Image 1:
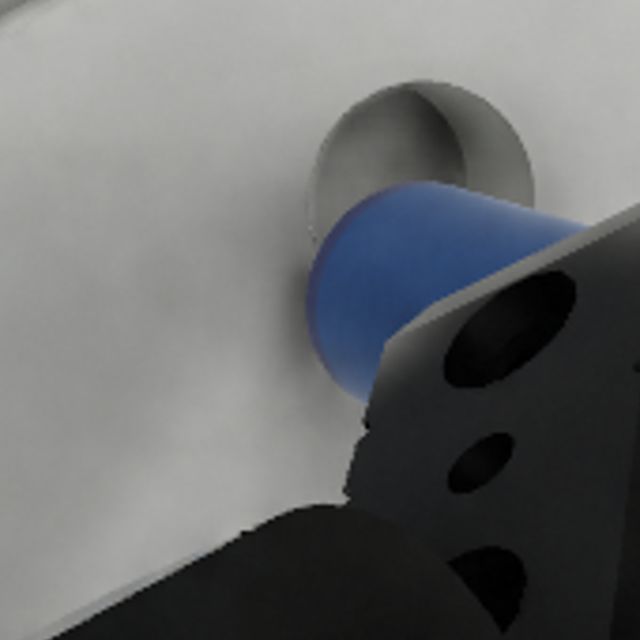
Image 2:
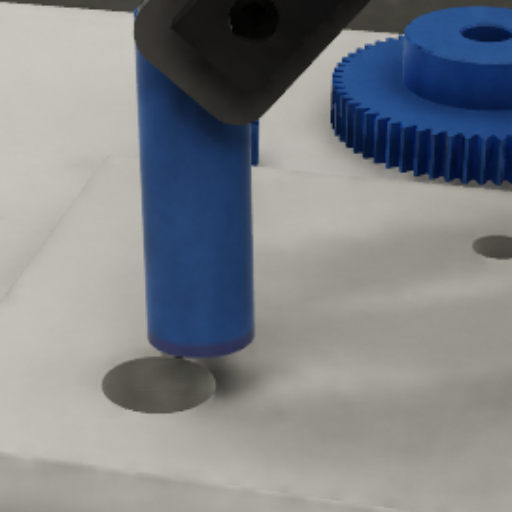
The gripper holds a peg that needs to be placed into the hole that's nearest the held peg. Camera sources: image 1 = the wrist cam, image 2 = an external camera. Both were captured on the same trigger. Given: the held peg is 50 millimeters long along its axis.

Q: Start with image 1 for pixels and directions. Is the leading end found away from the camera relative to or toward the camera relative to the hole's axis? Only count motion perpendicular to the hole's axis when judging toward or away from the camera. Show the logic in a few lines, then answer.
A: Image 1: leading end at [414, 297], hole at [424, 201]
Image 2: leading end at [201, 338], hole at [158, 383]
Let g be the gap along the axis, d the offset away from image 1's camera, and s the offset downward in image 1
s ≈ 6.6 mm
In image 1 it looks 0.8 mm out along the axis: 0.34 g + 0.94 d - 0.06 s = 0.8
In image 2 it looks 6.7 mm out along the axis: 0.86 g + 0.45 d + 0.23 s = 6.7
Solving: g = 6.6 mm, d = -1.1 mm
Final answer: toward
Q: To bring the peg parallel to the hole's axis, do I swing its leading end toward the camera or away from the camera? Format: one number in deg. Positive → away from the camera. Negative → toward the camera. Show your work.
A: If it were straight, the peg would be seen about 21° from end-on
It's seen about 27° from end-on
Its back end leans 27 - 21 = 6° away from the camera, so its leading end points toward the camera
Final answer: 6
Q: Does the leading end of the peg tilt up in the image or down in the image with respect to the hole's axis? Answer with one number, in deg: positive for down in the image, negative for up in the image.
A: -1
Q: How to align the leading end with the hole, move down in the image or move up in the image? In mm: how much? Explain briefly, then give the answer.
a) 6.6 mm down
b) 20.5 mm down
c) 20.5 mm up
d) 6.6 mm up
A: Leading end at [414, 297], hole at [424, 201]
Gap along the axis ≈ 6.5 mm
Pushed straight in, it lands at [383, 285]
Its miss has a component of 92.8 px down in the image
Scale that way ≈ 14.05 px/mm
Offset = 92.8 / 14.05 = 6.6 mm
Final answer: d
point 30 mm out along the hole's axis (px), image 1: [599, 244]
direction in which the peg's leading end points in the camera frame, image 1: [-0.54, -0.22, 0.81]
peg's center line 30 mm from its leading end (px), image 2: [195, 145]
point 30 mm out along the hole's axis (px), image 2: [156, 201]
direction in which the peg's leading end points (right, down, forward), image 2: [0.05, 0.94, 0.33]
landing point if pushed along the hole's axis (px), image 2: [201, 376]
